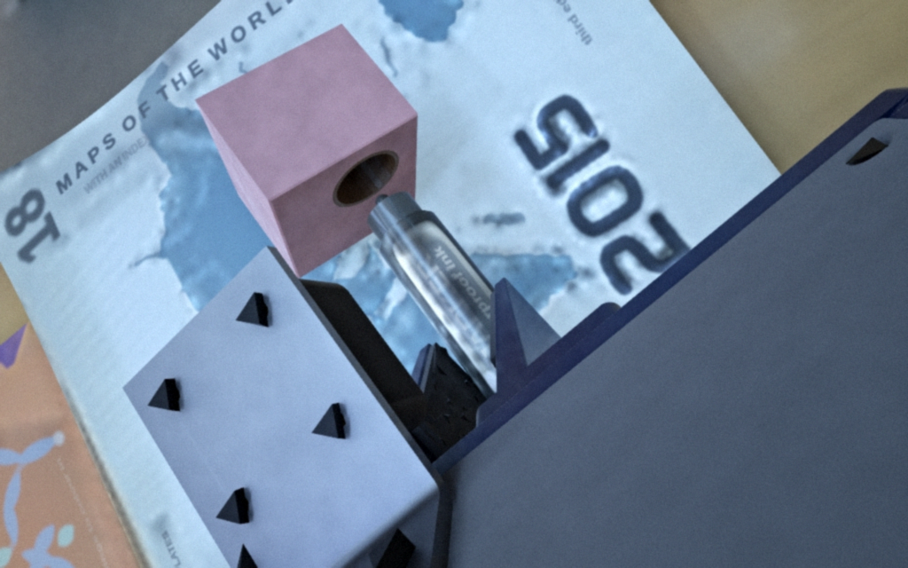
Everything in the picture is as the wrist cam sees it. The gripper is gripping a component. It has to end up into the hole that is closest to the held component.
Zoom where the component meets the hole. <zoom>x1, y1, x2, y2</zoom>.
<zoom>250, 110, 550, 410</zoom>
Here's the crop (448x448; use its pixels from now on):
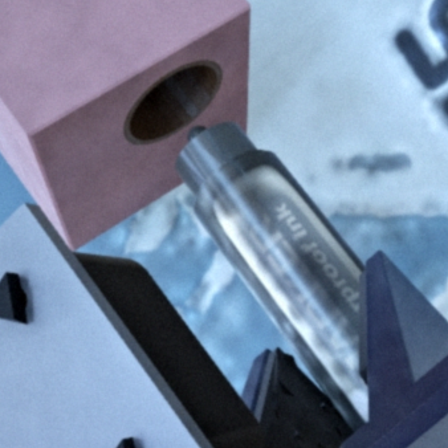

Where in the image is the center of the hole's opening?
(173, 103)

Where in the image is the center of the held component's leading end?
(192, 128)

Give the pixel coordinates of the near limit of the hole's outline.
(158, 84)

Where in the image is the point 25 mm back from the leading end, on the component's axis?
(261, 219)

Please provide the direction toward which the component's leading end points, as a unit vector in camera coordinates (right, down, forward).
[-0.58, -0.75, 0.31]

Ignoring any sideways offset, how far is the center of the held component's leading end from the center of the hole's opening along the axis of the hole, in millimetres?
7.0 mm

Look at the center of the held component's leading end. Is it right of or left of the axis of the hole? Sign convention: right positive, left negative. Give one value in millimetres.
-0.2

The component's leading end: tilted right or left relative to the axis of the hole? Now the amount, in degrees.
1° right

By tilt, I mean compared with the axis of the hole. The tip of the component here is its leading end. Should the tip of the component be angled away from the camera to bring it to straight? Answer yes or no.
no
